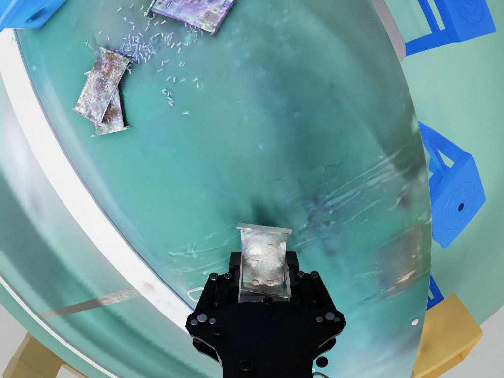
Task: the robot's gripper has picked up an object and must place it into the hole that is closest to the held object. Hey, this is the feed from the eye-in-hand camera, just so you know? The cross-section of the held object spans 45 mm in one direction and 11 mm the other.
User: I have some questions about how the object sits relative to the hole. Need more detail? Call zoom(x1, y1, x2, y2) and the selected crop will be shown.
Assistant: zoom(190, 220, 320, 350)
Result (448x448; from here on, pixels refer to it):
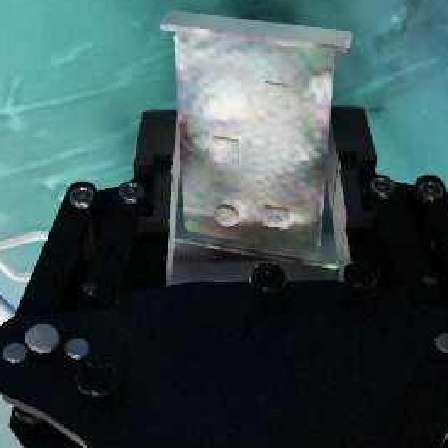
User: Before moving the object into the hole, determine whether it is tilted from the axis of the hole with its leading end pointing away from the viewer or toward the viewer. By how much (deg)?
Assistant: 4 degrees toward
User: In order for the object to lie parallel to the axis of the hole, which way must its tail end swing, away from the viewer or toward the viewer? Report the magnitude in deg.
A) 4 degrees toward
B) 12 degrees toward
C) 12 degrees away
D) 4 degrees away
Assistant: A
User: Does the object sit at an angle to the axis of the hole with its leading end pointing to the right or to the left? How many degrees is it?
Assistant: 1 degree left
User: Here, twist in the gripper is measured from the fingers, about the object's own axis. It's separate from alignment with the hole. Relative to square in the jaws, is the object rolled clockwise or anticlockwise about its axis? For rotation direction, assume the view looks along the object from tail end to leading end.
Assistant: clockwise
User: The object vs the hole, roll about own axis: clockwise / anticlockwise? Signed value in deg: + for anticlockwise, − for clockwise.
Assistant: -16
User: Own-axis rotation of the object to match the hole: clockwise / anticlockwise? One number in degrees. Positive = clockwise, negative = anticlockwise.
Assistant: -16
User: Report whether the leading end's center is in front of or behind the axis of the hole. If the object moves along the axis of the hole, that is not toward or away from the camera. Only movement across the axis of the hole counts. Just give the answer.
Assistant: in front
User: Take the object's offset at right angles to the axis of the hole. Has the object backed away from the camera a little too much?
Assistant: No
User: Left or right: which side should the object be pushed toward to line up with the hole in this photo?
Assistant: left
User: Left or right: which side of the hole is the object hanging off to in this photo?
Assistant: right
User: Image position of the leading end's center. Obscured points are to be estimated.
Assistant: [253, 241]
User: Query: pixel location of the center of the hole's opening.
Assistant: [238, 258]
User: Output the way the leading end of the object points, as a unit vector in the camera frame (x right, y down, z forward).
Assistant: [0.02, 0.94, 0.34]
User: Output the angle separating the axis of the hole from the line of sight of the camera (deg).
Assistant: 40
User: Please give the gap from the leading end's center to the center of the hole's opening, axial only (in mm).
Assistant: 9
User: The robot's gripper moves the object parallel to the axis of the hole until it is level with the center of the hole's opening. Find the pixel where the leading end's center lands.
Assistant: [253, 263]
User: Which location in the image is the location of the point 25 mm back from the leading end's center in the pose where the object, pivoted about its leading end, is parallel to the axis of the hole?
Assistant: [251, 172]
